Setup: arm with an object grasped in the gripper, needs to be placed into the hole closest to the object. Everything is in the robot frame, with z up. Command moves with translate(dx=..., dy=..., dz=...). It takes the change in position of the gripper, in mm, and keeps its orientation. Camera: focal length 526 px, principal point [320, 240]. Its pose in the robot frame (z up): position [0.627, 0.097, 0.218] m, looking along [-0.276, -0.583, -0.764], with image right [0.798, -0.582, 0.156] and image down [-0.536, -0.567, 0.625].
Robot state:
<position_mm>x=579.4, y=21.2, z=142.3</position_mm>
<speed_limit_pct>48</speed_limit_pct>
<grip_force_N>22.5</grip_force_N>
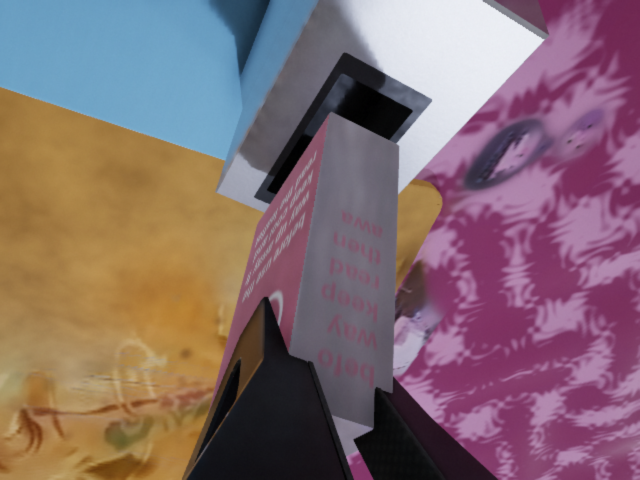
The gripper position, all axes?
x=579.4, y=21.2, z=142.3
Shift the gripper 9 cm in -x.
translate(dx=-90.0, dy=0.0, dz=0.0)
